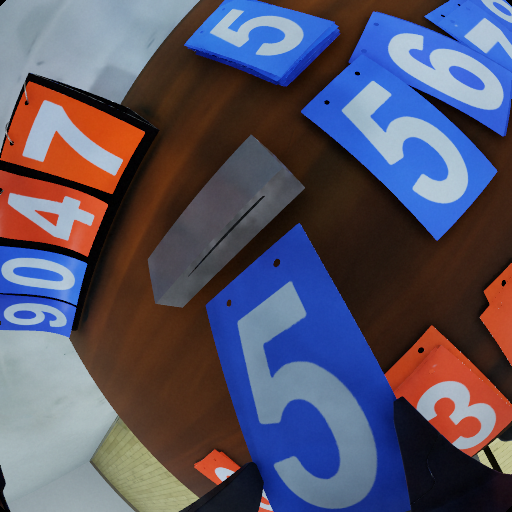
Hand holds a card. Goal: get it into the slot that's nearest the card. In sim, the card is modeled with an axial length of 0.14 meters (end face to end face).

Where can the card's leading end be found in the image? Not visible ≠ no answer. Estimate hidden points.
(245, 268)
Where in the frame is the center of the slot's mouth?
(221, 239)
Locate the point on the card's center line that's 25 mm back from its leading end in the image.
(260, 305)
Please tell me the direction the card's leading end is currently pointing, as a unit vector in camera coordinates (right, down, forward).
[-0.32, -0.71, 0.62]
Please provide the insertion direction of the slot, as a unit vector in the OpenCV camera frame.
[-0.39, -0.73, 0.56]
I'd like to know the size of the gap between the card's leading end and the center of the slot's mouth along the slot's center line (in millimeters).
30
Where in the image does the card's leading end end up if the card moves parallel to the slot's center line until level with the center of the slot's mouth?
(228, 232)
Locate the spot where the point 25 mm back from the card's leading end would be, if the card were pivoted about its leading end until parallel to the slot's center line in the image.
(263, 305)
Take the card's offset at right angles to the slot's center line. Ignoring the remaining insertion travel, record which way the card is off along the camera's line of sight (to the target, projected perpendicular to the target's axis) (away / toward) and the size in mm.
Toward, 4 mm
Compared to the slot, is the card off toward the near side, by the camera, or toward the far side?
Toward the near side, 4 mm.
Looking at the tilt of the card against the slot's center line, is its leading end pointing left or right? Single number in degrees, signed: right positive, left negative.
3
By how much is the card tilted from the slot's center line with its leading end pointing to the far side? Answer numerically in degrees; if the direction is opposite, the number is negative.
4
